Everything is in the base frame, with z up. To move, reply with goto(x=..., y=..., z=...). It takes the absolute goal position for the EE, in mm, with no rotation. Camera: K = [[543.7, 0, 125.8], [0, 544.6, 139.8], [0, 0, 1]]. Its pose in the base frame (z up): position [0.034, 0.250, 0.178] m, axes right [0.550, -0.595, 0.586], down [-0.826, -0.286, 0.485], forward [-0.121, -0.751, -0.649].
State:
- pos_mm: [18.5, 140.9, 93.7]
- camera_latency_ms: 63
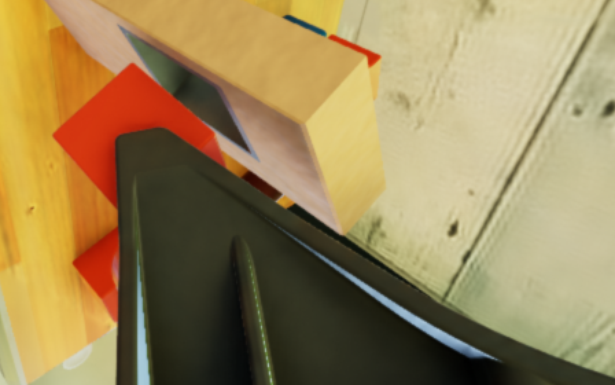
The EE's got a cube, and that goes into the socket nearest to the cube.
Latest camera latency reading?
63 ms
